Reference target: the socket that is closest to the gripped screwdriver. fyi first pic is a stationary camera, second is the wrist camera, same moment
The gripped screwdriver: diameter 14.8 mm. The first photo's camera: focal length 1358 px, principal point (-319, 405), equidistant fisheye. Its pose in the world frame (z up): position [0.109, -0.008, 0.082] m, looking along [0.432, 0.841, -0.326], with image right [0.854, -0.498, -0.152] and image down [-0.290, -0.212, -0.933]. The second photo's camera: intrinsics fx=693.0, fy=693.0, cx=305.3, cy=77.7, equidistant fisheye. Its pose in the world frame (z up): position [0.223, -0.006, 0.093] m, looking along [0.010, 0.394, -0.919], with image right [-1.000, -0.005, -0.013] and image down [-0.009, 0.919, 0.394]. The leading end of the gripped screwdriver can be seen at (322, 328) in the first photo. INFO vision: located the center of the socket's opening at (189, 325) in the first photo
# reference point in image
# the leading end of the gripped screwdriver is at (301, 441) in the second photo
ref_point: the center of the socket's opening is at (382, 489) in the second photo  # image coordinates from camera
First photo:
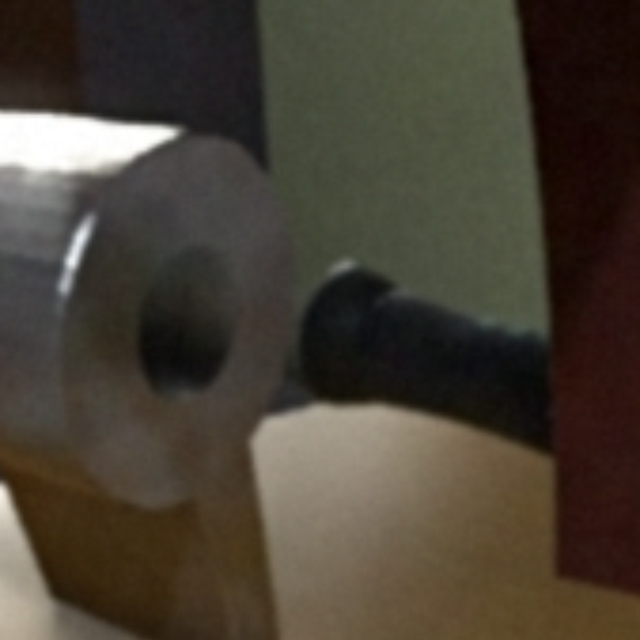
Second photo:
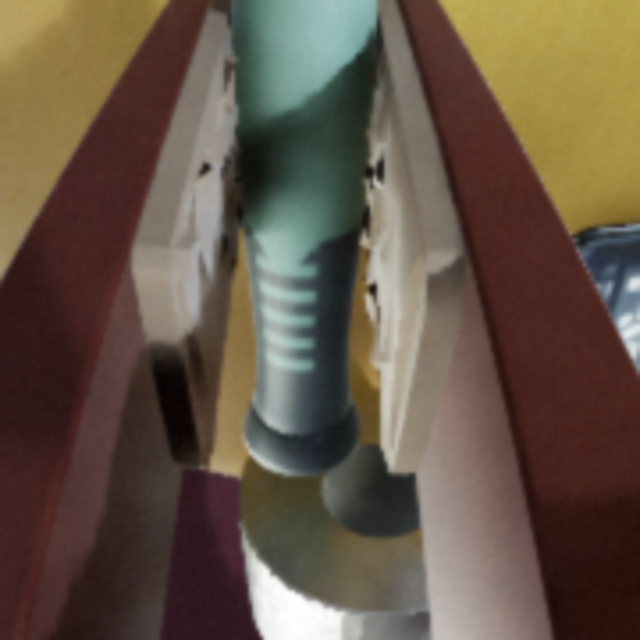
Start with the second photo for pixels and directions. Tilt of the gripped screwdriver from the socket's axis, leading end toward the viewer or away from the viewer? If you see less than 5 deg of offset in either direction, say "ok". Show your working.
Leading end at (301, 441)
50 mm back along its center line: (305, 80)
If it were straight, that would be at (302, 89)
The difference has a component of 10.5 px away from the viewer
At about 4.57 px/mm, that's 10.5 / 4.57 = 2.3 mm
Its rear end leans asin(2.3 / 50) = 3° that way, so its leading end points toward the viewer
So: ok
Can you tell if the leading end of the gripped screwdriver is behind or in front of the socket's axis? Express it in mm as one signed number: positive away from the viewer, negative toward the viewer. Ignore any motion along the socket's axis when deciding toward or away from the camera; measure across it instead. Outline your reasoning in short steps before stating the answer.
The second photo: leading end at (301, 441), socket at (382, 489)
The first photo: leading end at (322, 328), socket at (189, 325)
Let g be the gap along the axis, d the offset away from the second photo's camera, and s the offset to the right in the second photo
s ≈ -11.1 mm
In the second photo it looks 4.8 mm out along the axis: 0.55 g + 0.83 d + 0.08 s = 4.8
In the first photo it looks 14.0 mm out along the axis: 0.79 g + 0.19 d - 0.58 s = 14.0
Solving: g = 9.4 mm, d = 0.6 mm
So: 0.6
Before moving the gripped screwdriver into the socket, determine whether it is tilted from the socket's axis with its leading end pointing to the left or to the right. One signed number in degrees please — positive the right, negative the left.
0
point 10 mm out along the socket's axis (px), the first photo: (266, 342)
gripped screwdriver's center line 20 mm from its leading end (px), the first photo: (487, 375)
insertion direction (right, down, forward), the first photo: [-0.50, -0.21, 0.84]
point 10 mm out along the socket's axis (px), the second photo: (388, 448)
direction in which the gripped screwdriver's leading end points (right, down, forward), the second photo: [-0.01, 0.94, 0.35]
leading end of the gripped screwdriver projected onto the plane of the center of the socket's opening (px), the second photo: (301, 480)
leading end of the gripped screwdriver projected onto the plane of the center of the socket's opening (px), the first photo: (252, 313)
